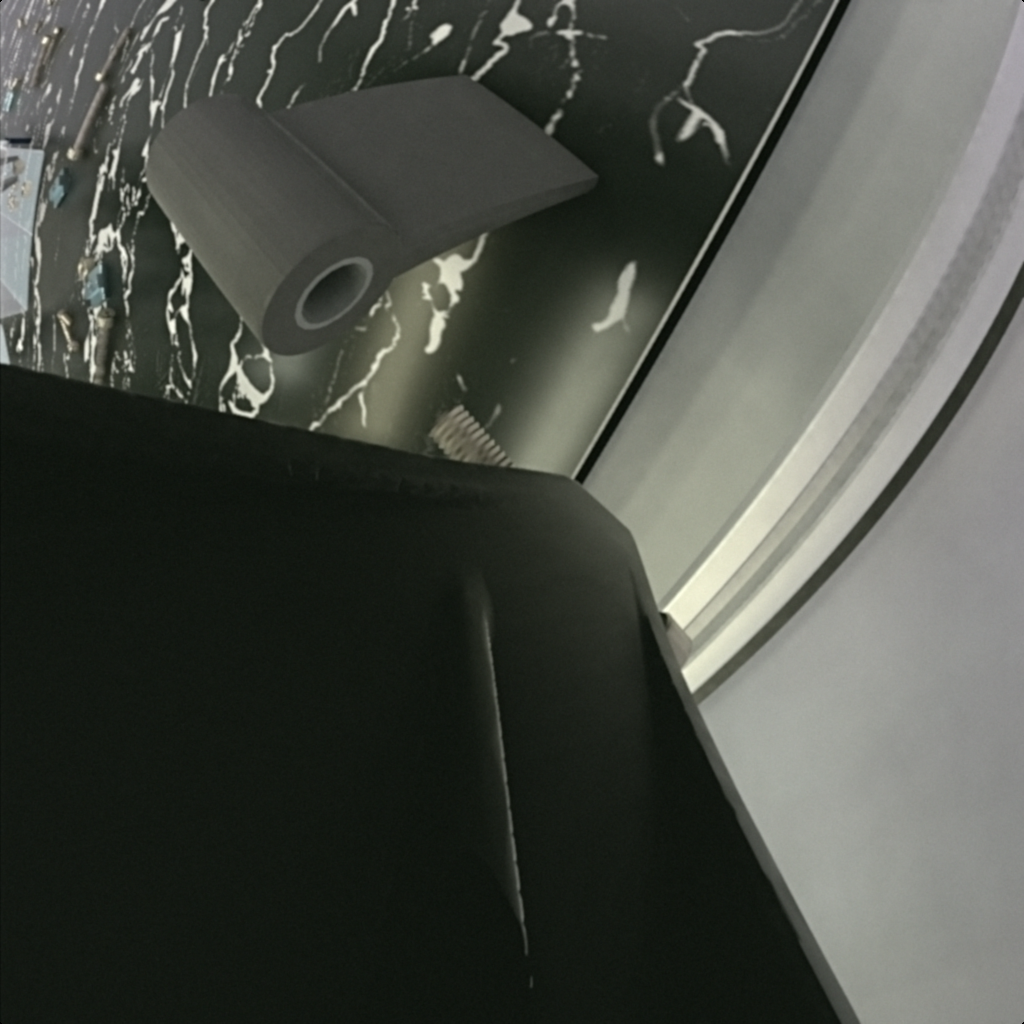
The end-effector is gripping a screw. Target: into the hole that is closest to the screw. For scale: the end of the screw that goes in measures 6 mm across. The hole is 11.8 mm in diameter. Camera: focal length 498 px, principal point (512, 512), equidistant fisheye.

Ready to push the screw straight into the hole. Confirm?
Yes. It's lined up and straight, so slide it straight in.
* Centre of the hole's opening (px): (334, 294)
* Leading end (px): (443, 417)
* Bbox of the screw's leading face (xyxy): [425, 402, 460, 433]
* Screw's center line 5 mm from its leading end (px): (468, 445)
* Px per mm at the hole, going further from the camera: 3.3
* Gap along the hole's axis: 25.6 mm
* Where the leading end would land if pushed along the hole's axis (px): (330, 291)
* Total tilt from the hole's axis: 1°
